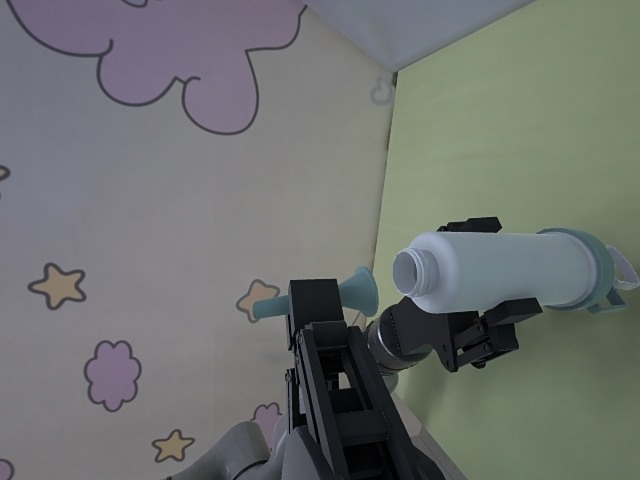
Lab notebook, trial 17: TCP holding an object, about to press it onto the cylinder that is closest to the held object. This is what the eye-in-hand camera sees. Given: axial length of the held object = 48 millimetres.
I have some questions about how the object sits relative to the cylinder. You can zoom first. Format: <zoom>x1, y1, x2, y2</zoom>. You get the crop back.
<zoom>190, 90, 560, 460</zoom>
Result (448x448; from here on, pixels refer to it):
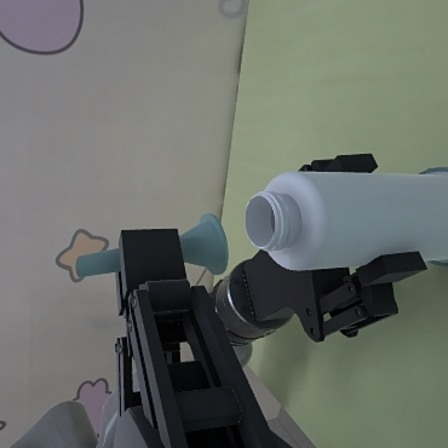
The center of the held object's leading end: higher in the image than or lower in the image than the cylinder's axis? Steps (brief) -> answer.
Leading end at x=213, y=243, cylinder at x=258, y=221
Gap along the axis ≈ 29.7 mm
Pushed straight on, it lands at x=283, y=241
Its miss has a component of 20.7 px down in the image
Scale that way ≈ 2.54 px/mm
Offset = 20.7 / 2.54 = 8.1 mm
=> Lower
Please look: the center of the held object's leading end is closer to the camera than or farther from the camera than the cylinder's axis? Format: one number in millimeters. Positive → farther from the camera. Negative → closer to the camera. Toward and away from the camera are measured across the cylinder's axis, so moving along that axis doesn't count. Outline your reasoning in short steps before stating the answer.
Leading end at x=213, y=243, cylinder at x=258, y=221
Gap along the axis ≈ 29.7 mm
Pushed straight on, it lands at x=283, y=241
Its miss has a component of 23.3 px closer to the camera
Scale that way ≈ 1.54 px/mm
Offset = 23.3 / 1.54 = 15.1 mm
=> -15.1
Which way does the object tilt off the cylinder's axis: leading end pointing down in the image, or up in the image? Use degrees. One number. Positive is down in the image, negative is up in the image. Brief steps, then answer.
Leading end at x=213, y=243
30 mm back along its center line: x=130, y=257
If it were straight, that would be at x=130, y=246
The difference has a component of 11.8 px down in the image
At about 3.11 px/mm, that's 11.8 / 3.11 = 3.8 mm
Its rear end leans asin(3.8 / 30) = 7° that way, so its leading end points up in the image
=> -7
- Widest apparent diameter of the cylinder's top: 57 px
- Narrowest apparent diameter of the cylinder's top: 33 px
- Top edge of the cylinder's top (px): x=257, y=192
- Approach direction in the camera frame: [0.94, 0.03, 0.34]
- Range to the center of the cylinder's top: 16.6 cm
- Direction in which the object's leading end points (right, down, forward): [0.95, -0.10, 0.31]
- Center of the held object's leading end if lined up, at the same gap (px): x=194, y=221
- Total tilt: 8°
